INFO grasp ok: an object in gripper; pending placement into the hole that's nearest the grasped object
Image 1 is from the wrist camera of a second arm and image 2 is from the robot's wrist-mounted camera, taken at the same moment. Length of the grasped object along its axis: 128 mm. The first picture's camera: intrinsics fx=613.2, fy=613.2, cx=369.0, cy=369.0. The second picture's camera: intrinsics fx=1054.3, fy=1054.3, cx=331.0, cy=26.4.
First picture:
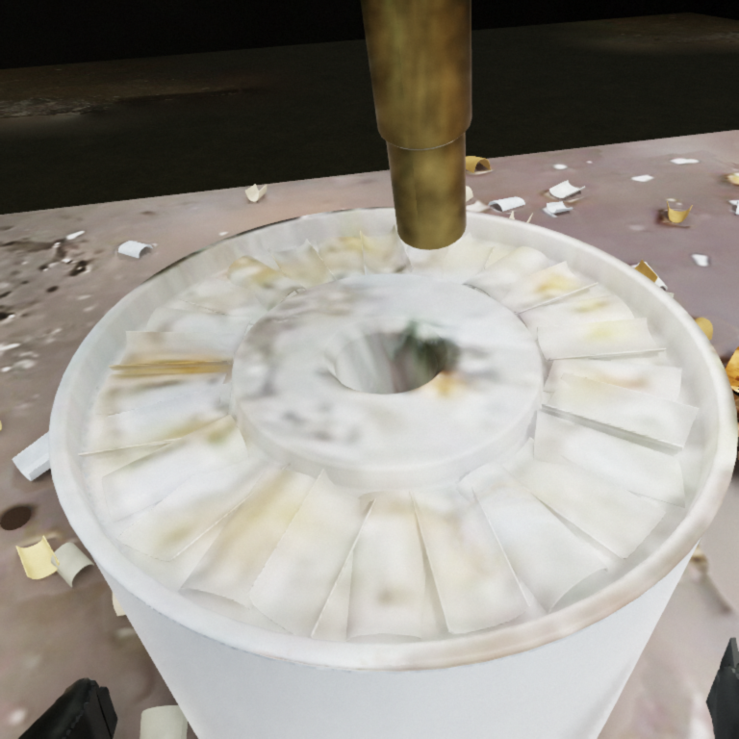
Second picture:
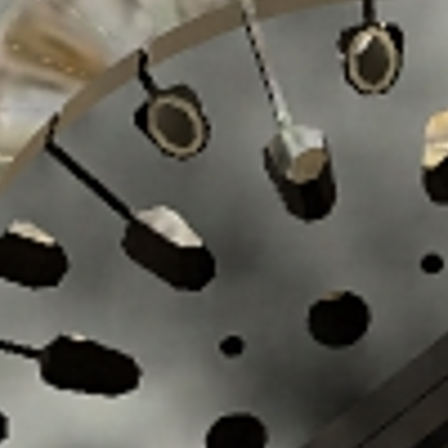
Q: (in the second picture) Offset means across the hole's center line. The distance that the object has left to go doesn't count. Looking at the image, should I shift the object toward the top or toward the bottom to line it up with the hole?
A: Shift it toward the bottom of the image.
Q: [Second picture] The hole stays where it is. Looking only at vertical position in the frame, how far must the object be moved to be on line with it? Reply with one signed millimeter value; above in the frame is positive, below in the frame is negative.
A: -1 mm
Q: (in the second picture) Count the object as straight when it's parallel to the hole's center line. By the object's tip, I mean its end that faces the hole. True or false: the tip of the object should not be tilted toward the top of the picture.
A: True
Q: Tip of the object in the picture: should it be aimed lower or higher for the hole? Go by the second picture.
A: lower
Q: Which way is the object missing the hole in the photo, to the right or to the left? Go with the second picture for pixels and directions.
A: It's missing it to the right.
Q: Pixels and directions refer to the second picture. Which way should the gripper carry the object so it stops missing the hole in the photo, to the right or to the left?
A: It should carry it to the left.
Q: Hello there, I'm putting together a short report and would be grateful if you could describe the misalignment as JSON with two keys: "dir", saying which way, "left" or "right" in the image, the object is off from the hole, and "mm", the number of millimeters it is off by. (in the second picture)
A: {"dir": "right", "mm": 12}
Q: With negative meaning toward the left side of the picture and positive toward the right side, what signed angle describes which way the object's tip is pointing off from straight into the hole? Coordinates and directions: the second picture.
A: +11°
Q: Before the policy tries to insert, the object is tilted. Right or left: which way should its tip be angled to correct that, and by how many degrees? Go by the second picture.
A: Left, 11 degrees
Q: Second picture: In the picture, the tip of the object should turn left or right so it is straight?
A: left
